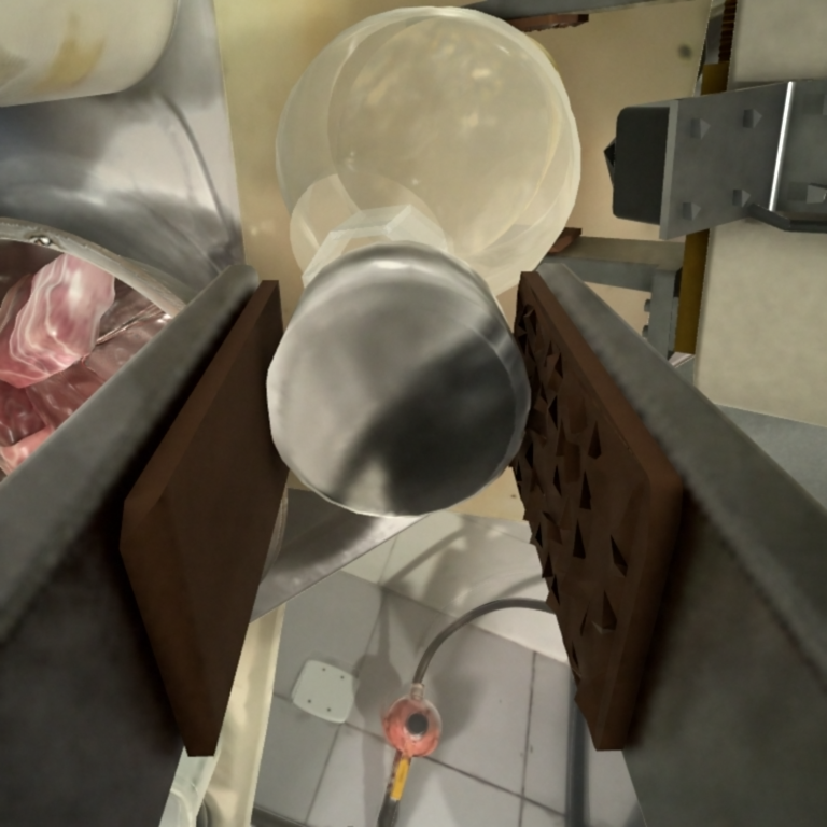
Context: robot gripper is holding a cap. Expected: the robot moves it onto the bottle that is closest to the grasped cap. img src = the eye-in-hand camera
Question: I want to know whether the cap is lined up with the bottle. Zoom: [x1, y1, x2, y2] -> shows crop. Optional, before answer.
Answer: [180, 120, 650, 590]
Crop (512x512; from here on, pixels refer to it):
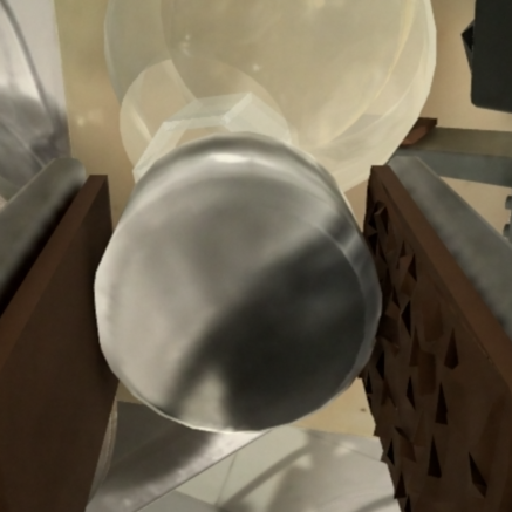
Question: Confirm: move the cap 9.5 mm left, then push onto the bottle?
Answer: No. Swing the cap's tail end 14° left, pivoting on its leading end. Then make that move, and slide it straight on.
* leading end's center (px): (238, 250)
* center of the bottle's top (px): (208, 194)
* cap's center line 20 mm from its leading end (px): (237, 326)
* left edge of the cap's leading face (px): (118, 251)
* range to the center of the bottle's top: 11.1 cm
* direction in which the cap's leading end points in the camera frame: [-0.02, -0.47, 0.88]
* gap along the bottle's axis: 20.0 mm
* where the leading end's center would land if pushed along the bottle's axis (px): (269, 198)
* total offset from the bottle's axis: 9.5 mm
